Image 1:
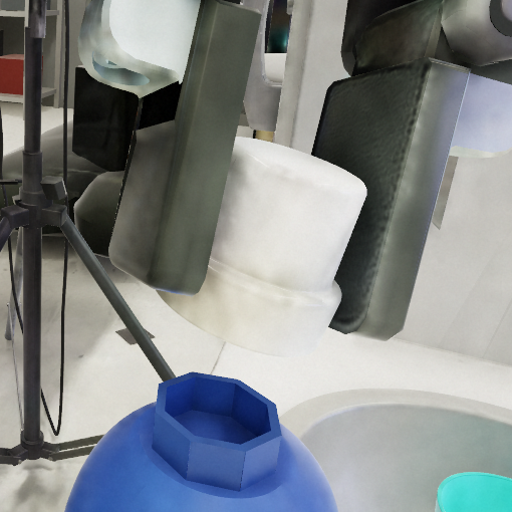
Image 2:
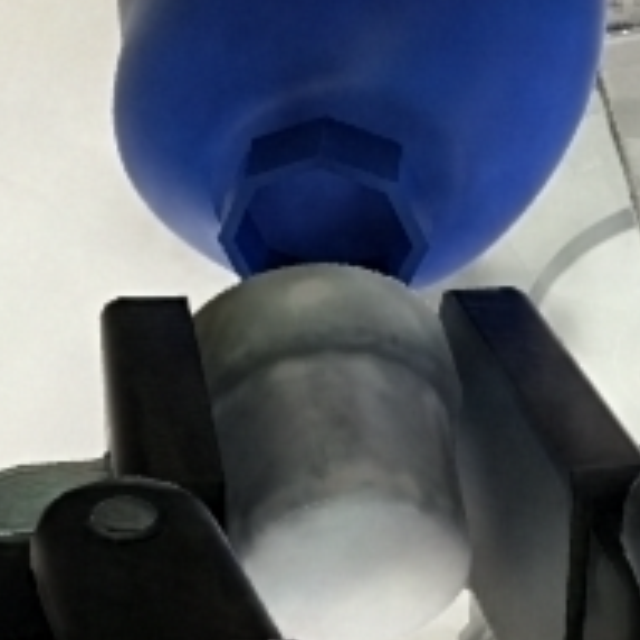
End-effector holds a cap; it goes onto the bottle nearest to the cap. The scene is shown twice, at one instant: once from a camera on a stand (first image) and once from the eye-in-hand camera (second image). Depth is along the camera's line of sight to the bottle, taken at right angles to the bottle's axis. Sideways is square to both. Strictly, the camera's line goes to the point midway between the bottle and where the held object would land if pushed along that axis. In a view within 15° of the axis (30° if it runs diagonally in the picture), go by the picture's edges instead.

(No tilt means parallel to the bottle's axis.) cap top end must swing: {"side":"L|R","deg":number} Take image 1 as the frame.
{"side":"L","deg":13.7}
